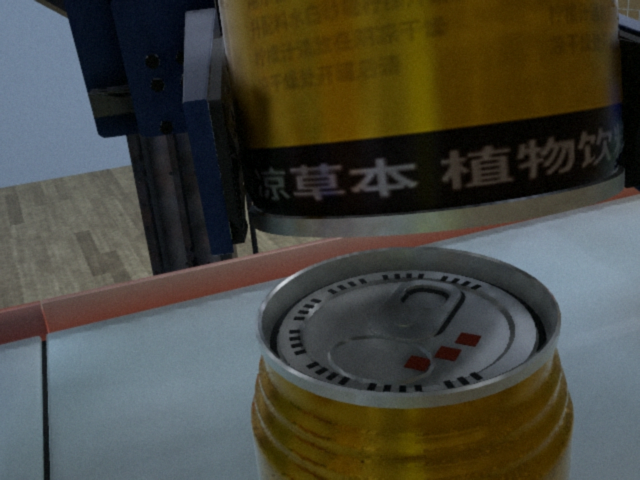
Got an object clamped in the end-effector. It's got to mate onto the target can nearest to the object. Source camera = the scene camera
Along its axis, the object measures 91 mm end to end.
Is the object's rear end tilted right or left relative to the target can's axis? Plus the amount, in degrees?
3.9 degrees left
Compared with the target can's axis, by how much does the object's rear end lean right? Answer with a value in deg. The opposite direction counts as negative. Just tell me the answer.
-3.9
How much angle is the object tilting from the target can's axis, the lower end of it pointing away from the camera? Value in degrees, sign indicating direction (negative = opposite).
-12.5
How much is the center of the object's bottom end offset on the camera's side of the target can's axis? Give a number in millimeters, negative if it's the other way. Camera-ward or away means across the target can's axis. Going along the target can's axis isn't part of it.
1
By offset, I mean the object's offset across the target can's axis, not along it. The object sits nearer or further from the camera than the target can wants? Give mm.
Nearer, 1 mm.
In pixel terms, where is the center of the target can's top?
(403, 306)
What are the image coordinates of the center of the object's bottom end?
(430, 200)
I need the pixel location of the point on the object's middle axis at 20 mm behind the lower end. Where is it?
(419, 88)
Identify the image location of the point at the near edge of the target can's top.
(403, 396)
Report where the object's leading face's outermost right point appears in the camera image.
(617, 180)
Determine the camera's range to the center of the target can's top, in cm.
14.1 cm
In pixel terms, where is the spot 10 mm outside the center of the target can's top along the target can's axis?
(401, 259)
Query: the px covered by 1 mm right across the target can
5.1
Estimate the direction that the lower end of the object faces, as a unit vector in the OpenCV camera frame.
[0.12, 0.98, 0.17]
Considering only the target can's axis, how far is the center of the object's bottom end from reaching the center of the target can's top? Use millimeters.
22 mm
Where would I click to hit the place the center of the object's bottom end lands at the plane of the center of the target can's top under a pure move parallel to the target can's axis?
(432, 308)
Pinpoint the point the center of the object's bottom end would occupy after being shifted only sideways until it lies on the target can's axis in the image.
(399, 198)
